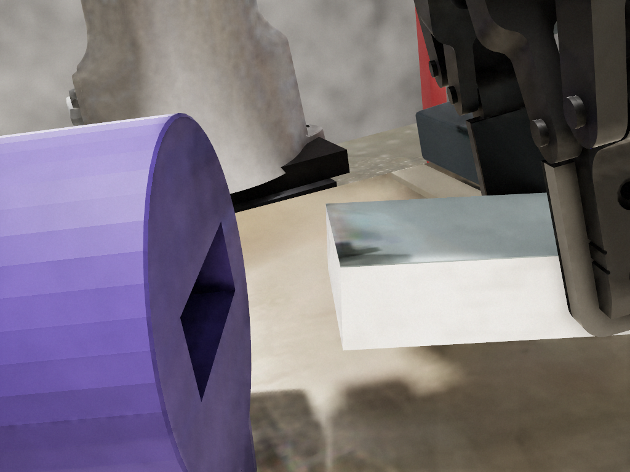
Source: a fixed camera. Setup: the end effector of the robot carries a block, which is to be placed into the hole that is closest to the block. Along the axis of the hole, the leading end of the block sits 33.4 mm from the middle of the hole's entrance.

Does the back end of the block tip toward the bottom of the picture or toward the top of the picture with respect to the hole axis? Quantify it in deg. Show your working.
Leading end at (333, 267)
50 mm back along its center line: (538, 256)
If it were straight, that would be at (544, 245)
The difference has a component of 10.7 px toward the bottom of the picture
At about 4.19 px/mm, that's 10.7 / 4.19 = 2.6 mm
Its back end leans asin(2.6 / 50) = 3° that way, so its leading end points toward the top of the picture
Answer: Down, 3°
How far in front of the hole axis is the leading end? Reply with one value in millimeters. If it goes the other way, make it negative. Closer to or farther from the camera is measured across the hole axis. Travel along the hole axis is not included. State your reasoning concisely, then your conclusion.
Leading end at (333, 267), hole at (212, 301)
Gap along the axis ≈ 33.4 mm
Pushed straight in, it lands at (198, 281)
Its miss has a component of 12.2 px toward the viewer
Scale that way ≈ 1.01 px/mm
Offset = 12.2 / 1.01 = 12.1 mm
Answer: 12.1
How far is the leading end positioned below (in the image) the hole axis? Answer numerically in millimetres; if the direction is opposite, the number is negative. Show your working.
Leading end at (333, 267), hole at (212, 301)
Gap along the axis ≈ 33.4 mm
Pushed straight in, it lands at (198, 281)
Its miss has a component of 21.1 px toward the top of the picture
Scale that way ≈ 3.94 px/mm
Offset = 21.1 / 3.94 = 5.4 mm
Answer: -5.4
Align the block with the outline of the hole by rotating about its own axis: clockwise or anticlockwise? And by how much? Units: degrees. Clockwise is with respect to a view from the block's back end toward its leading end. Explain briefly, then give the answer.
Across its leading end, its midline runs from (331, 230) to (334, 303)
Matched to the hole, that would run from (332, 231) to (334, 301)
So it's rolled about 6° clockwise
Answer: Anticlockwise, 6°
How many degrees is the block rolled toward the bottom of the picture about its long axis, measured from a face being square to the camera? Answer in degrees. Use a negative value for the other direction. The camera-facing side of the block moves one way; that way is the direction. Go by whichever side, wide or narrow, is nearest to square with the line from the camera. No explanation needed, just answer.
20
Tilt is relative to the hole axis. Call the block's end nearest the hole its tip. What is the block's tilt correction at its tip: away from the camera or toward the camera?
The tip needs 7° away from the camera.
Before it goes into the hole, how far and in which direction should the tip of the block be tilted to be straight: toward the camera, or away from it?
7° away from the camera
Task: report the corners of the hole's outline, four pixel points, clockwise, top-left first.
(221, 221), (235, 290), (201, 402), (180, 317)
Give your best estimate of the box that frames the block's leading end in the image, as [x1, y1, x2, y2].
[325, 203, 343, 350]
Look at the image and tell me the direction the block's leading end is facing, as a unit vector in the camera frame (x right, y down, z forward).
[-1.00, 0.05, -0.03]
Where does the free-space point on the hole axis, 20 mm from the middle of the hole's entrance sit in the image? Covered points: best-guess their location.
(287, 293)
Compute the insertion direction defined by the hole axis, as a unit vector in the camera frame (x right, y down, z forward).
[-0.99, 0.11, 0.09]
